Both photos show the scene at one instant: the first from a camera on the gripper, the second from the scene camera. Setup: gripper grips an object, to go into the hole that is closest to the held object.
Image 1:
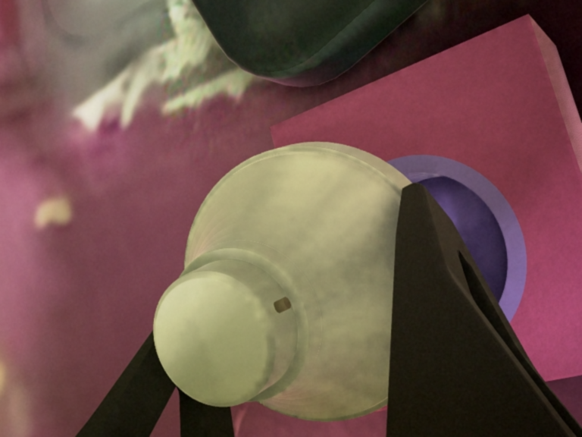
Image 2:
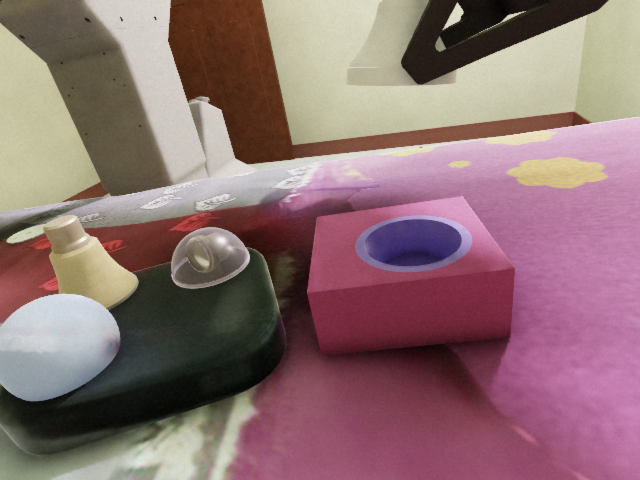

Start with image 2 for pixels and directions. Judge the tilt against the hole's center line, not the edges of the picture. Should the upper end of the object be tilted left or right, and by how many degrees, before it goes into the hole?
Left, 8 degrees
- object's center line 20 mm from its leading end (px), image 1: (280, 299)
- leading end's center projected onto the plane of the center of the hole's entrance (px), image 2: (411, 231)
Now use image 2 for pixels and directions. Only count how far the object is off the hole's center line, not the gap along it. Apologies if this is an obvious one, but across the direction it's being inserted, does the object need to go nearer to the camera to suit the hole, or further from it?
nearer
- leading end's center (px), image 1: (318, 278)
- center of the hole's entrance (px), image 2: (411, 240)
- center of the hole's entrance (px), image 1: (417, 260)
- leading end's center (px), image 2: (399, 83)
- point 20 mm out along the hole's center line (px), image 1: (395, 264)
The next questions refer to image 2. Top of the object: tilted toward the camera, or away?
Away
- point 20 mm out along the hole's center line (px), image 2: (409, 212)
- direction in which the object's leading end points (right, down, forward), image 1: [0.40, -0.13, 0.91]
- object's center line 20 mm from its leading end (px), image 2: (402, 42)
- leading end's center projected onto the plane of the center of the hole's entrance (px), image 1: (450, 256)
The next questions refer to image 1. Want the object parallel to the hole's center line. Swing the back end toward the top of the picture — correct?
yes
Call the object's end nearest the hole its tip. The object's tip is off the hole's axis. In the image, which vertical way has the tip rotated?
Up
